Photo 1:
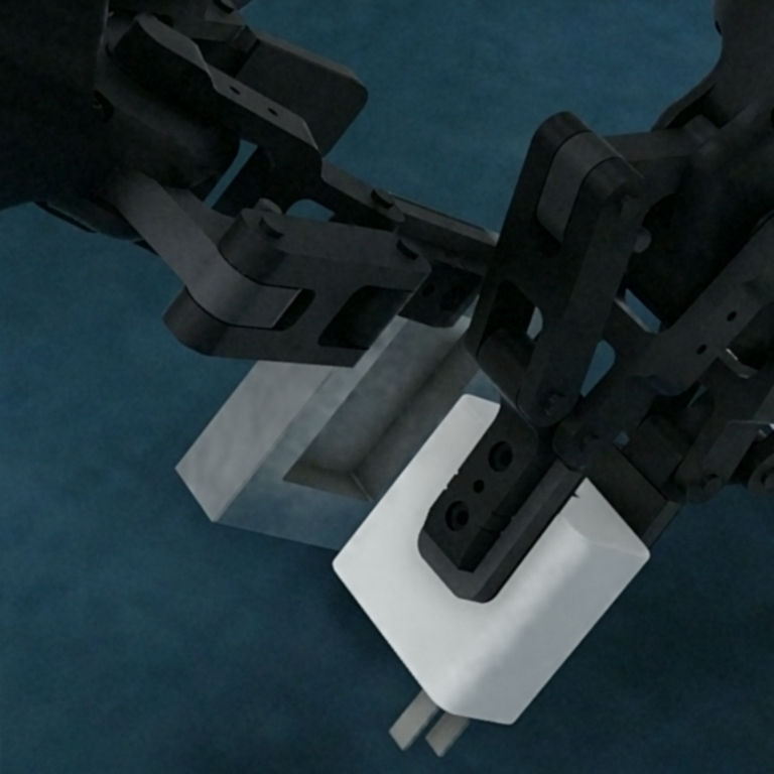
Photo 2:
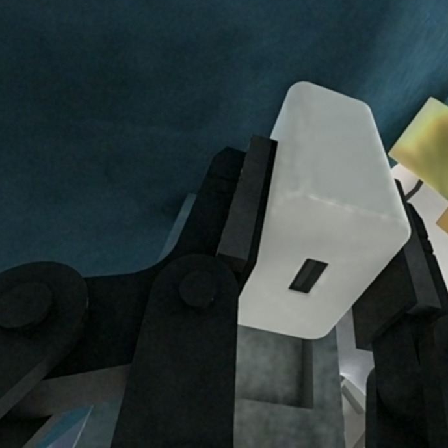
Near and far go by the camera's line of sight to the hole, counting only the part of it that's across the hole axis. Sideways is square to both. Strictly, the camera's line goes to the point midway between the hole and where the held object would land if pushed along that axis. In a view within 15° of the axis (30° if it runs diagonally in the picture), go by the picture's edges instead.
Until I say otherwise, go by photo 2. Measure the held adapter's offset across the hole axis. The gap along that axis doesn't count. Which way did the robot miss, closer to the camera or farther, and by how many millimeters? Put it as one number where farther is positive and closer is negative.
+5.3 mm
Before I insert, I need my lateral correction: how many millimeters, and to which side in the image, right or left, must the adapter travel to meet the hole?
5.1 mm, right
